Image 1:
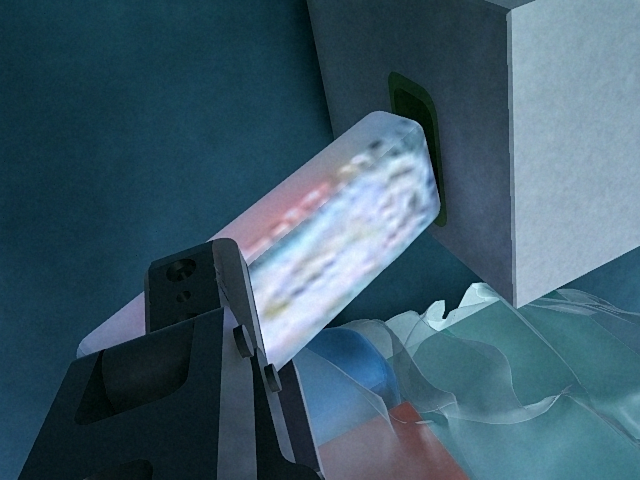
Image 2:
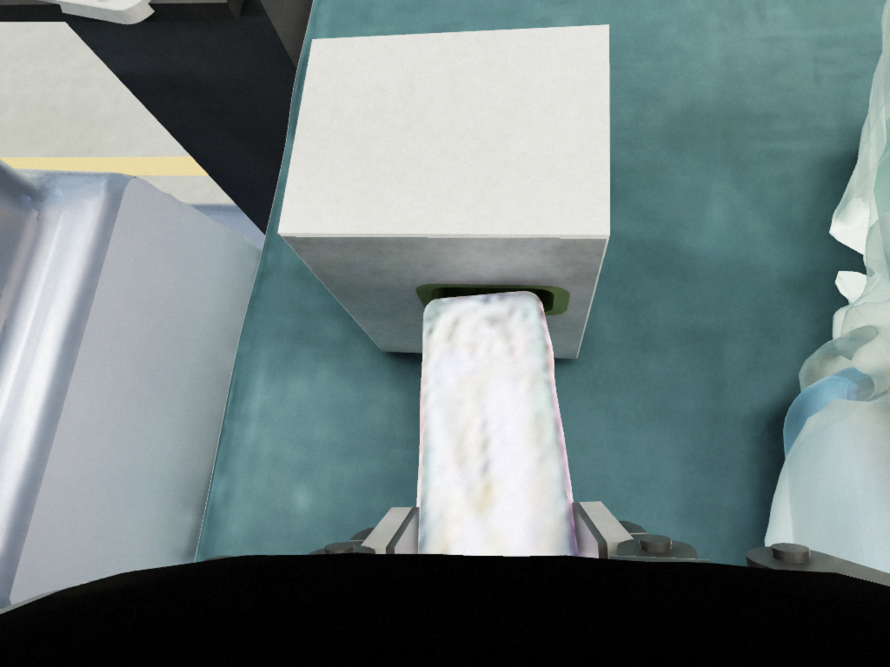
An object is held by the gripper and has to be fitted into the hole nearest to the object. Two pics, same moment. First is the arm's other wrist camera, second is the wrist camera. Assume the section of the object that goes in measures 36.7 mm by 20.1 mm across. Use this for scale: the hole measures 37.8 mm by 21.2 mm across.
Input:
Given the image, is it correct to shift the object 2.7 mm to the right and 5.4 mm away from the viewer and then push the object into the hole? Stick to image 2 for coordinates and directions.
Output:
No. Swing the object's rear end 6 degrees to the left and 17 degrees away from the viewer, pivoting on its leading end. Then make that move, and slide it straight in.

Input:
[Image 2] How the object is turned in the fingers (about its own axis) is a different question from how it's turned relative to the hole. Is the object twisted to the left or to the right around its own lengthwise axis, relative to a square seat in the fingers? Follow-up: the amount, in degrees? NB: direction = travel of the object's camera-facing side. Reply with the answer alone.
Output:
1 degree left

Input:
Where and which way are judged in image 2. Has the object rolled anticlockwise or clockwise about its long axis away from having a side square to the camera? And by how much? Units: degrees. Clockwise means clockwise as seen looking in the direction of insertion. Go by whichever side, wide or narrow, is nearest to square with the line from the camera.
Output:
2 degrees anticlockwise
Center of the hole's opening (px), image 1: [417, 152]
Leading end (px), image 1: [413, 158]
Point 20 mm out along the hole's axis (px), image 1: [358, 177]
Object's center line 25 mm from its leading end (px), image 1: [354, 210]
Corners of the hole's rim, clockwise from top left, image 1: [391, 82], [431, 106], [442, 219], [406, 189]
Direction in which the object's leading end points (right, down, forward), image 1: [0.70, -0.61, 0.37]
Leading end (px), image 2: [483, 307]
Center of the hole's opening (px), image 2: [492, 300]
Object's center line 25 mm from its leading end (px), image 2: [488, 378]
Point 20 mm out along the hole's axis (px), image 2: [489, 361]
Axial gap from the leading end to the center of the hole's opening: 4.5 mm
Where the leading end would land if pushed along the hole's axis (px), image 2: [484, 293]
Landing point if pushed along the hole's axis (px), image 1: [427, 153]
